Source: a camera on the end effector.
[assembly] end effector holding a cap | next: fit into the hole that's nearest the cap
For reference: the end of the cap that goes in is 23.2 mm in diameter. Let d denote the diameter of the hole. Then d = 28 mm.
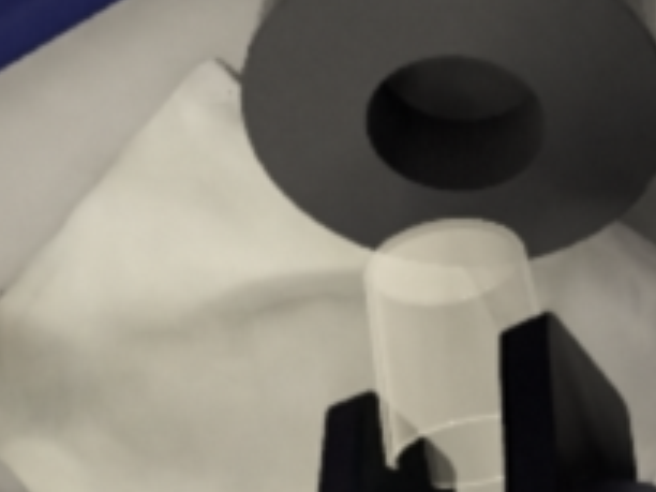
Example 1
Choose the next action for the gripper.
Swing the cap's rear end 12.7° left and 9.7° closer to the camera, pivoting on its leading end. Then slide it straight in.
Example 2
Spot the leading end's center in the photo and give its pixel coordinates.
[444, 260]
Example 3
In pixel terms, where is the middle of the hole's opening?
[455, 127]
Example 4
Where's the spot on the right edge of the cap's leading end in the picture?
[523, 252]
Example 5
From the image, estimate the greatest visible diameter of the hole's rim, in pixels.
181 px
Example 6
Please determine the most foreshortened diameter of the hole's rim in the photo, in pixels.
134 px
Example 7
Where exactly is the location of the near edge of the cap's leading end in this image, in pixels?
[451, 215]
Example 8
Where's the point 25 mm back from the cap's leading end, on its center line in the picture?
[473, 425]
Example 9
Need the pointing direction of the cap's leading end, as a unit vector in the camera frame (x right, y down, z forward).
[-0.15, -0.85, 0.50]
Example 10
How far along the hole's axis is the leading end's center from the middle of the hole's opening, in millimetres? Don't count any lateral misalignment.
27 mm
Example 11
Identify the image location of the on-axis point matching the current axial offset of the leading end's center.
[444, 259]
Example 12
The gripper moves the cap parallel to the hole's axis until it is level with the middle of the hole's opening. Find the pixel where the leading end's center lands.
[455, 128]
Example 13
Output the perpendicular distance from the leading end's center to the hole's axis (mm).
0 mm
